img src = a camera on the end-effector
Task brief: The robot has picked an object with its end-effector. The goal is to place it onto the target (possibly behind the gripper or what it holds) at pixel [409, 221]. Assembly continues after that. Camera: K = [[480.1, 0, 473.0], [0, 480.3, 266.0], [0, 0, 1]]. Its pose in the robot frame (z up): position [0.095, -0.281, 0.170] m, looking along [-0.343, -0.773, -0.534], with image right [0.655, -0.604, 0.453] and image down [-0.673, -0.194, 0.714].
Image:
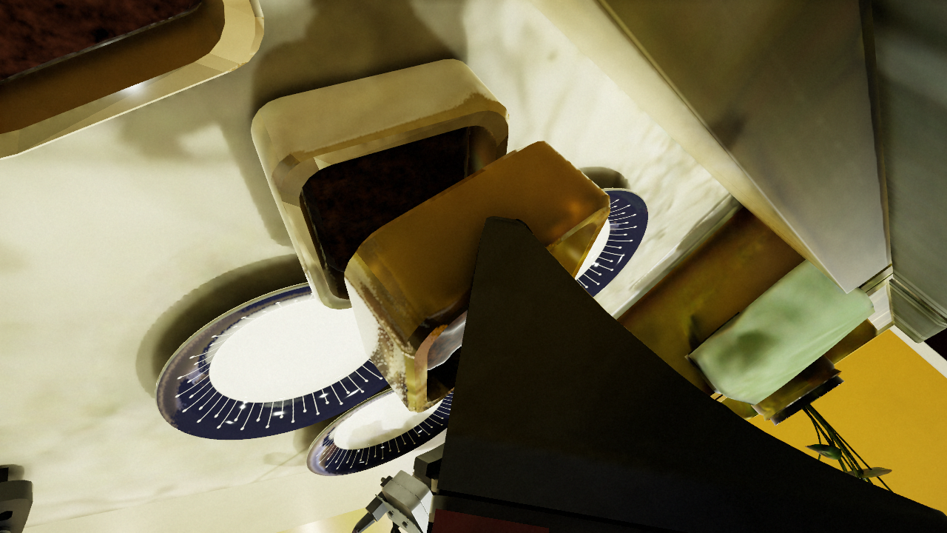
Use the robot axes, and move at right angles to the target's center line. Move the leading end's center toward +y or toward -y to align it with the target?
+y

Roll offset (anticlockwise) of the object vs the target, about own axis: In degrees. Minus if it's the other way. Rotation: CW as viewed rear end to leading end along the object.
+1

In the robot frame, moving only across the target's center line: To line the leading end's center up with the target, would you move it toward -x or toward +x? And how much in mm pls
1 mm -x

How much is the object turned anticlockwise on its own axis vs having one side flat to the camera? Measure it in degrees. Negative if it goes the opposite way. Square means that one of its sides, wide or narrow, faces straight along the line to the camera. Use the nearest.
-23

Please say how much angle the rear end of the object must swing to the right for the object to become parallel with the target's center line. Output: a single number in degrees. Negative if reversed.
-11

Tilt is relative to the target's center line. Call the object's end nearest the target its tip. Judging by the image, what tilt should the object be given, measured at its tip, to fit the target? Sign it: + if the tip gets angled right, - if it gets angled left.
11°

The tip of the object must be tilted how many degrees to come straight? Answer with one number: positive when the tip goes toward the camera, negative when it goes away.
-11°

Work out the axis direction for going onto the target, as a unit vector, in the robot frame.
[0.00, 0.00, -1.00]

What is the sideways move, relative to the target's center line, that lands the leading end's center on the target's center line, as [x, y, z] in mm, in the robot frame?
[-1.4, 11.6, 0.0]

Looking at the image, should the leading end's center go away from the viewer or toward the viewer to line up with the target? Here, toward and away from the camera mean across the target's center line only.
Toward

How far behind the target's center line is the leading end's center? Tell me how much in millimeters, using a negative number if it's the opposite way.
+10

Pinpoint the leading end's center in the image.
(446, 252)

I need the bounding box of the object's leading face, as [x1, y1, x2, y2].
[339, 130, 543, 352]

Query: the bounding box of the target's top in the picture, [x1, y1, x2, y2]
[265, 99, 514, 319]

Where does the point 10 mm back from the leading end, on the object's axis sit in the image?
(461, 269)

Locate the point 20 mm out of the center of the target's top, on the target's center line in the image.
(429, 255)

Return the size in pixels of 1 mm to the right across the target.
2.4

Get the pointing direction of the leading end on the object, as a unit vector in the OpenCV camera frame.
[-0.64, -0.69, 0.34]

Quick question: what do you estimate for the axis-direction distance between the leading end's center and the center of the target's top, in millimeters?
16

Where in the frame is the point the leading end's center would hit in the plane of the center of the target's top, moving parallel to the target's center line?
(430, 226)

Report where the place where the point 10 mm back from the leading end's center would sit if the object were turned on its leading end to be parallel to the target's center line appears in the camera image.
(457, 269)
